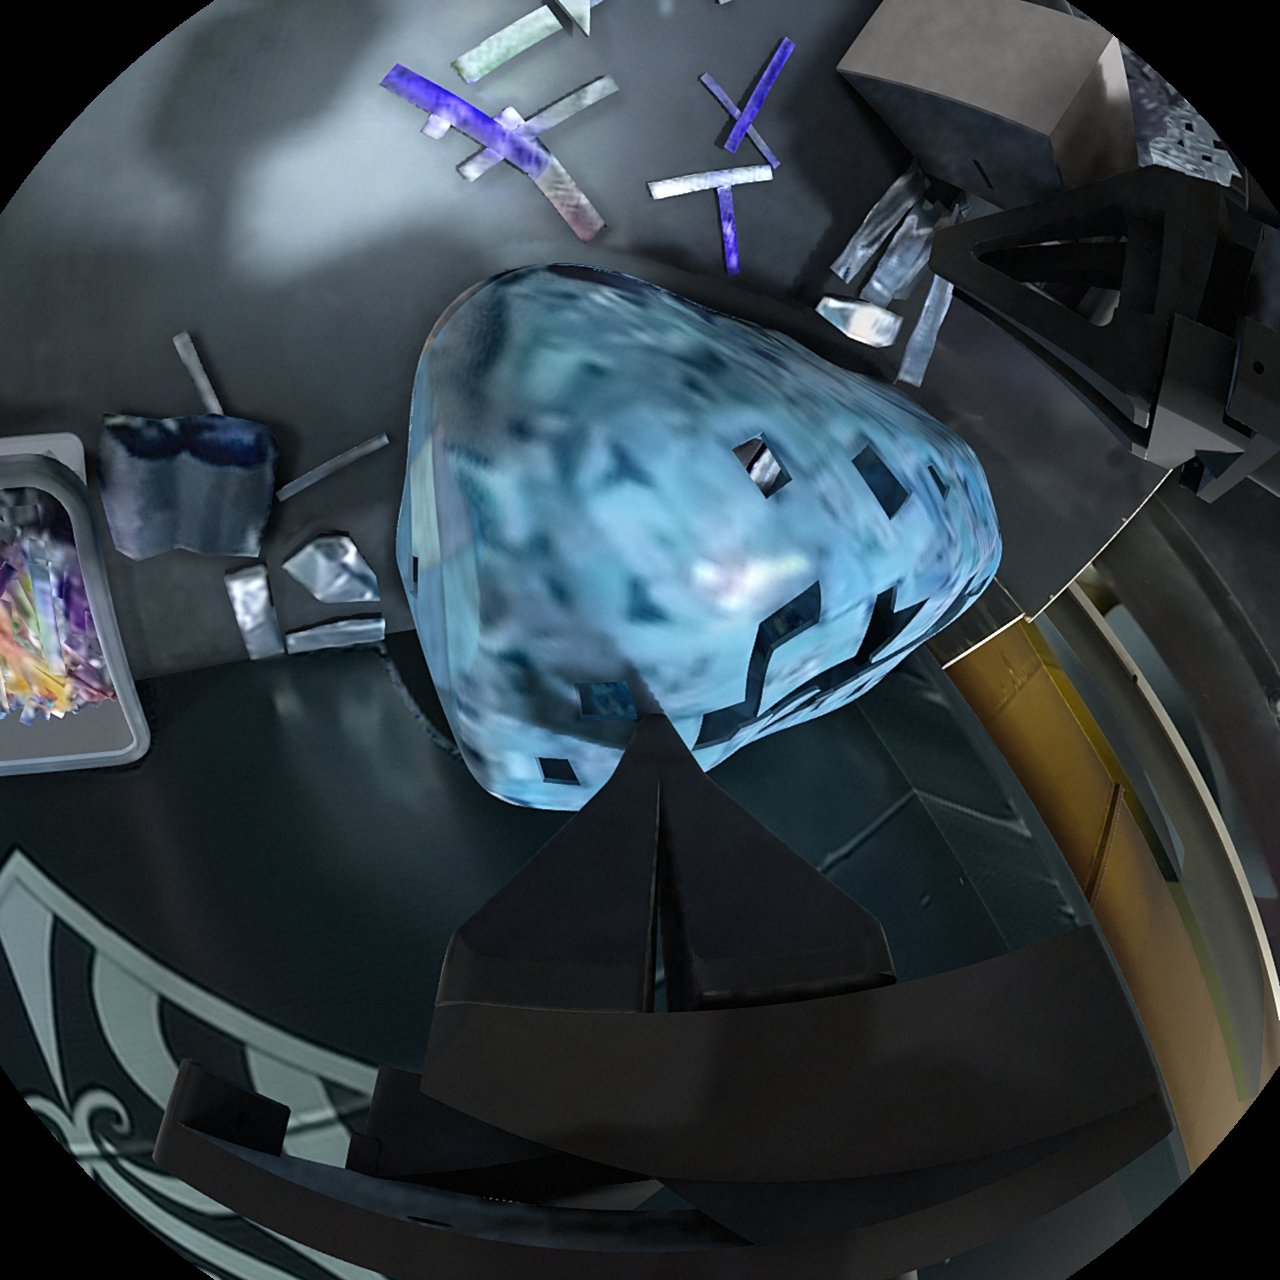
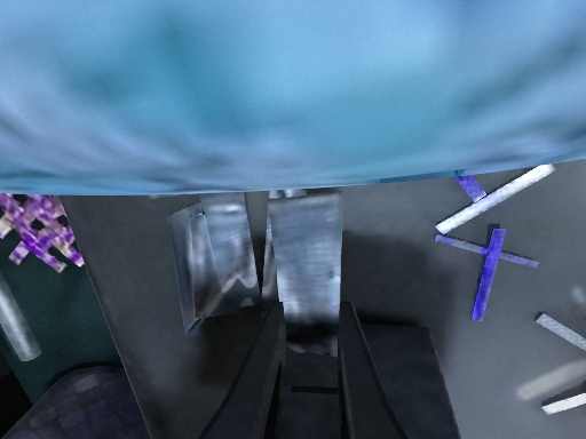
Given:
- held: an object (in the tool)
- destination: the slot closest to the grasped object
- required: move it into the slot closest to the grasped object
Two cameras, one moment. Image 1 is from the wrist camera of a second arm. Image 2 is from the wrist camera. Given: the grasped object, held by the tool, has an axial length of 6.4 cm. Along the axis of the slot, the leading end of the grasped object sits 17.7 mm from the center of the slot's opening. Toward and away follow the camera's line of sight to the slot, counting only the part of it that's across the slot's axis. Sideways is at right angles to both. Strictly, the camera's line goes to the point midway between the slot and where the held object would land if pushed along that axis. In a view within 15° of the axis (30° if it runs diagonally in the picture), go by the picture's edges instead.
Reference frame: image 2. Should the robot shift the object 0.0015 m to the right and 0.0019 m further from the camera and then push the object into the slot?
Not yet. Swing the object's rear end 16 degrees further from the camera, pivoting on its leading end. Then make that move, and guide it straight in.
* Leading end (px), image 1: (964, 216)
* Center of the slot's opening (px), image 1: (983, 174)
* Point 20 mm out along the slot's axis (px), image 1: (955, 217)
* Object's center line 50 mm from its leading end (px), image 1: (921, 347)
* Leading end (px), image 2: (311, 354)
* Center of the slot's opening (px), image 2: (317, 390)
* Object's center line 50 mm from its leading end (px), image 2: (306, 240)
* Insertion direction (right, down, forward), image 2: [0.04, 0.91, 0.42]
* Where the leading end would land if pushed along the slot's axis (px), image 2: (313, 394)
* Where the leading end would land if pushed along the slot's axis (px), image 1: (990, 179)
